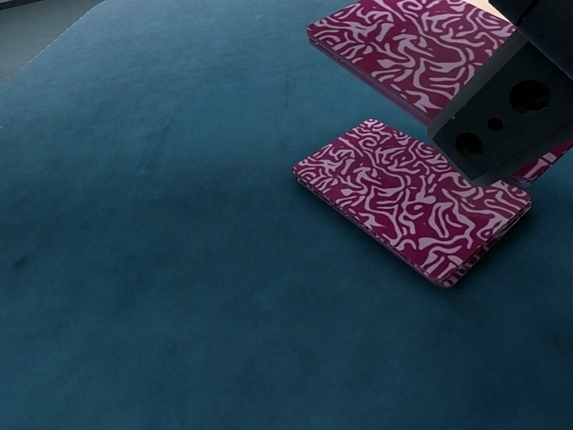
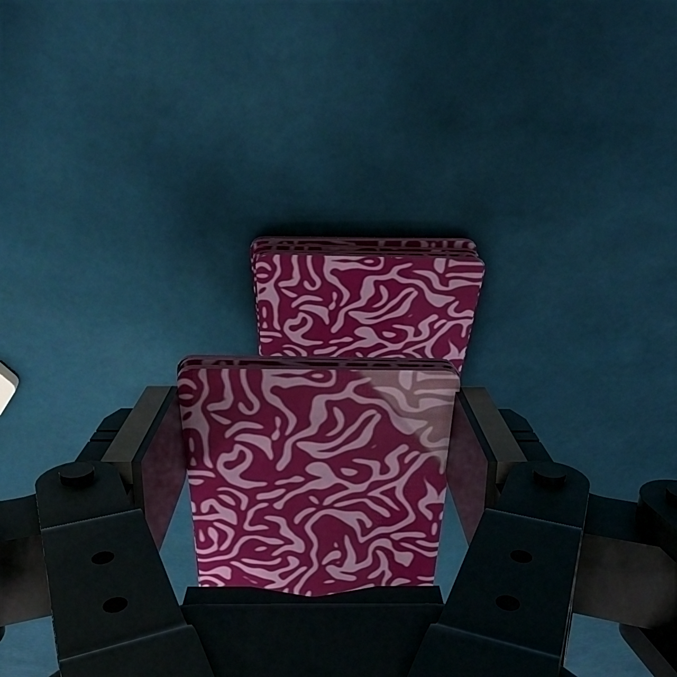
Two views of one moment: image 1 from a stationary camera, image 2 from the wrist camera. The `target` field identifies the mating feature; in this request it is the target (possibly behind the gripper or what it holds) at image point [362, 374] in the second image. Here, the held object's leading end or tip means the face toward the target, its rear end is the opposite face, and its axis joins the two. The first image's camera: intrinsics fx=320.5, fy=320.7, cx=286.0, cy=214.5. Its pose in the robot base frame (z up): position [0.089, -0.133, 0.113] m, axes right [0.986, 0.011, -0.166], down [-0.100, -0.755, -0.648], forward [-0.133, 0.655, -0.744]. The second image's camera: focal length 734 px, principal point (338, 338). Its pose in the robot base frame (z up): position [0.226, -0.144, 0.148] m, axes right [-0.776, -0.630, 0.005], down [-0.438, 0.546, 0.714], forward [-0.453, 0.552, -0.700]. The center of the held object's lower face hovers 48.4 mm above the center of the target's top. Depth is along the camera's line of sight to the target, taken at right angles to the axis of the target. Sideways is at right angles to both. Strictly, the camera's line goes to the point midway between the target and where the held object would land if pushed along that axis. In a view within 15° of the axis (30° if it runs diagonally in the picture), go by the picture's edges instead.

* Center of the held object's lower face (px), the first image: (451, 66)
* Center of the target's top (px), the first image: (396, 180)
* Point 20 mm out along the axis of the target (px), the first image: (401, 144)
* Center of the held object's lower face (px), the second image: (314, 509)
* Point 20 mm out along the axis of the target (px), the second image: (364, 430)
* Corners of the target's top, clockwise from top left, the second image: (254, 252), (490, 258), (441, 463), (266, 461)
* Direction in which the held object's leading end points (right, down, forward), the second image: [-0.02, -0.53, 0.85]
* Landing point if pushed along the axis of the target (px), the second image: (317, 358)
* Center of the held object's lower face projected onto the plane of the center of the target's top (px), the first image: (427, 172)
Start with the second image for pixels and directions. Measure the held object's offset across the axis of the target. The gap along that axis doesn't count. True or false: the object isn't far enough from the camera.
True
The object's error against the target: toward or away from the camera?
Toward
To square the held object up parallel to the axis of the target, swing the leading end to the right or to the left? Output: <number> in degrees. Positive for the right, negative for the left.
+1
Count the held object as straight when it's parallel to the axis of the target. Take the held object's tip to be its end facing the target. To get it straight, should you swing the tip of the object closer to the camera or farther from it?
closer
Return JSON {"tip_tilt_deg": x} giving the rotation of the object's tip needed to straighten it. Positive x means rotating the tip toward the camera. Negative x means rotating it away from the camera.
{"tip_tilt_deg": 13}
